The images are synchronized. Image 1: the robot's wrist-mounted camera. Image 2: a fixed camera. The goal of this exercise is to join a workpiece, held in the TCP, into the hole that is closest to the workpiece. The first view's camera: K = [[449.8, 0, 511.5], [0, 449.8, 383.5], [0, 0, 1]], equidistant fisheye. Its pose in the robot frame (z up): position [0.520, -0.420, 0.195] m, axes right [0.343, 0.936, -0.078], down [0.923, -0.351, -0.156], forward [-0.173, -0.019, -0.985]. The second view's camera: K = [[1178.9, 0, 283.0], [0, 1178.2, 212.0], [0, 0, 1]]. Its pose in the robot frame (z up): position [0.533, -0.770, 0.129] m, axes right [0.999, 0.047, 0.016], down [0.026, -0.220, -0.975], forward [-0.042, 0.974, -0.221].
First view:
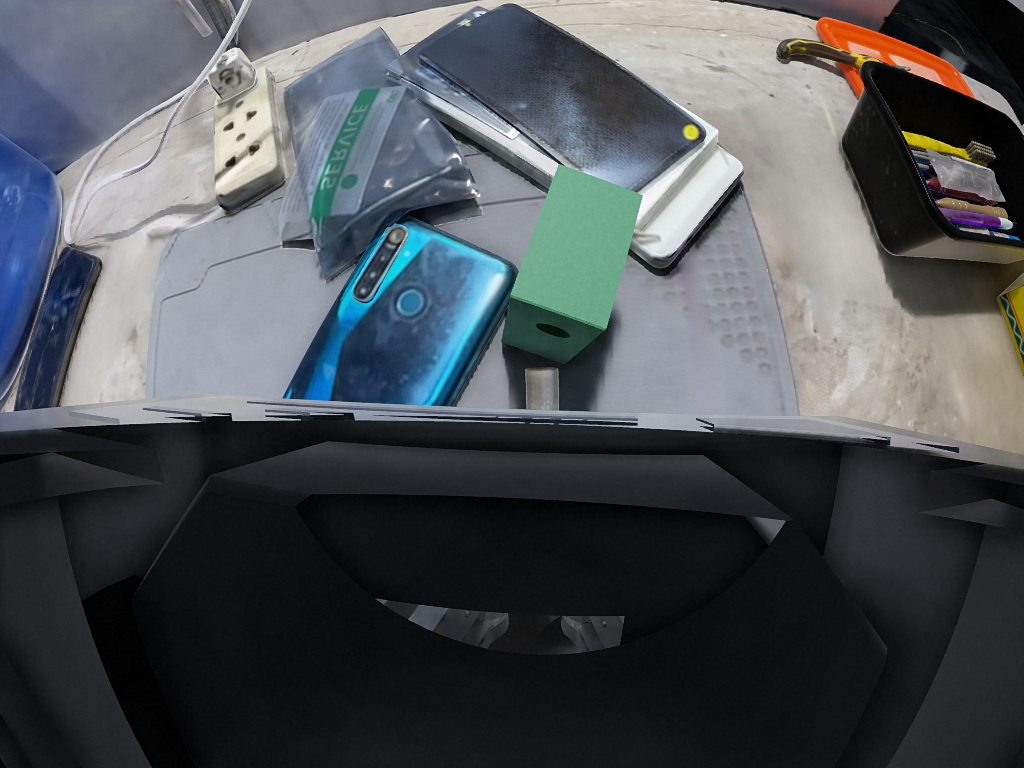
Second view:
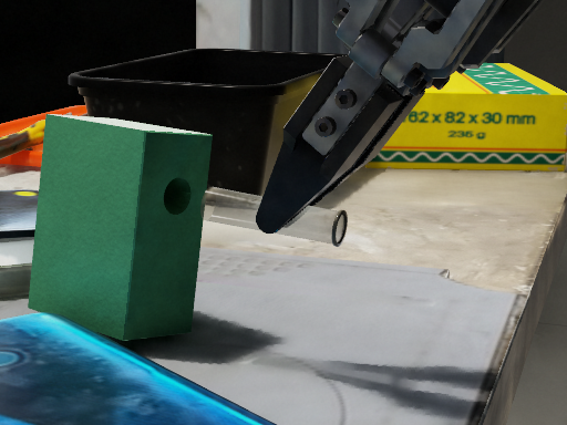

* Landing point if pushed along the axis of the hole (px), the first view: x=554, y=331
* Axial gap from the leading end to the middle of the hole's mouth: 0.0134 m
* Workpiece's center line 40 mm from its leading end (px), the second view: x=328, y=226
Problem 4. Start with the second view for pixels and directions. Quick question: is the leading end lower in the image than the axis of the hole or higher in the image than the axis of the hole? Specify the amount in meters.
Lower, 0.0002 m
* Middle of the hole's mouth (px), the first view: x=552, y=330
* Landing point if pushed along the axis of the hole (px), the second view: x=178, y=197
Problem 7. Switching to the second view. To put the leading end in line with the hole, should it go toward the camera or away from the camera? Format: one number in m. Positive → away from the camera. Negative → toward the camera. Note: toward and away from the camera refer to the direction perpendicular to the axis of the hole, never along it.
-0.0006
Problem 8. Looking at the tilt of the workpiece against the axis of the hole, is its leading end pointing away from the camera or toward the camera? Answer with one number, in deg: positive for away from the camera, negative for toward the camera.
-20
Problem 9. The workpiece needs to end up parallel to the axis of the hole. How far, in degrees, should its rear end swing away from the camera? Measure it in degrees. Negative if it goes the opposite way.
-20
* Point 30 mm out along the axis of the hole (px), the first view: x=524, y=416
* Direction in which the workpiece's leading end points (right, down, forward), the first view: [-0.02, -1.00, 0.08]
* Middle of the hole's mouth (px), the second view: x=177, y=196
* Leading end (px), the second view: x=208, y=203
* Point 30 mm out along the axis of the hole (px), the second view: x=245, y=210
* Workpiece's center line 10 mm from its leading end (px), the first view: x=542, y=399
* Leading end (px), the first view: x=541, y=369
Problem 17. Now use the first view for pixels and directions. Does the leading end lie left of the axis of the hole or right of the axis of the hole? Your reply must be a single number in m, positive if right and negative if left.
0.0005
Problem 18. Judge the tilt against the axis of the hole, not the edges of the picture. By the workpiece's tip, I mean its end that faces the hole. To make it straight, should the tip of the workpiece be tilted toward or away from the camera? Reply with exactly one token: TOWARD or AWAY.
AWAY
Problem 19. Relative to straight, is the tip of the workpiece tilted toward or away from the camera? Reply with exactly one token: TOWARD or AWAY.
TOWARD
